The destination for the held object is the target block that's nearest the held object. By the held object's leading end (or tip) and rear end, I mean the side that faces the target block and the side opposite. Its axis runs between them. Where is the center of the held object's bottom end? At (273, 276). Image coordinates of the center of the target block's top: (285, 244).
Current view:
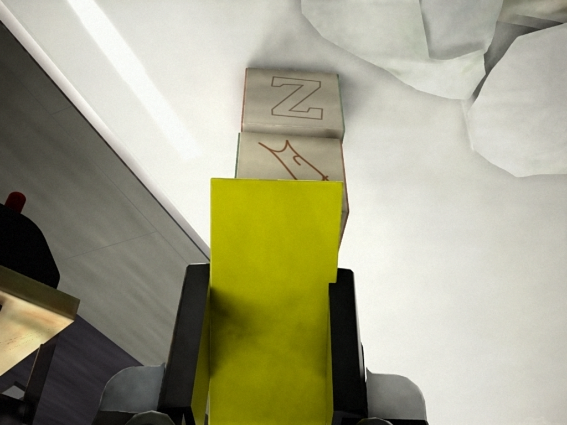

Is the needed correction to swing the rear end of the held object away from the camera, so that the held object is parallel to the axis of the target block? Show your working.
If it were straight, the held object would be seen about 54° from end-on
It's seen about 44° from end-on
Its rear end leans 54 - 44 = 10° toward the camera, so its leading end points away from the camera
=> yes

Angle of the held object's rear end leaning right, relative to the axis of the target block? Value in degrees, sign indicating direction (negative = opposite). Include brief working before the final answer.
Leading end at (273, 276)
20 mm back along its center line: (271, 337)
If it were straight, that would be at (272, 346)
The difference has a component of 0.9 px left
At about 4.33 px/mm, that's 0.9 / 4.33 = 0.2 mm
Its rear end leans asin(0.2 / 20) = 1° that way, so its leading end points right
=> -1

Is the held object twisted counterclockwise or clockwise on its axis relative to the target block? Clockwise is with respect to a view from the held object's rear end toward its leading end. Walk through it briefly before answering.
Across its leading end, its midline runs from (215, 274) to (331, 278)
Matched to the target block, that would run from (215, 272) to (331, 280)
So it's rolled about 3° counterclockwise
=> counterclockwise

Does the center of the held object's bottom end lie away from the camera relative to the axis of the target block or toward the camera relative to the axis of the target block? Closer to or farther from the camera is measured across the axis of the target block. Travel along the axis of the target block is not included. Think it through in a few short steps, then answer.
Leading end at (273, 276), target block at (285, 244)
Gap along the axis ≈ 12.6 mm
Pushed straight on, it lands at (274, 239)
Its miss has a component of 5.2 px toward the camera
Scale that way ≈ 2.32 px/mm
Offset = 5.2 / 2.32 = 2.2 mm
=> toward

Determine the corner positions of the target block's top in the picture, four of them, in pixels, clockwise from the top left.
(230, 203), (351, 211), (332, 279), (228, 273)
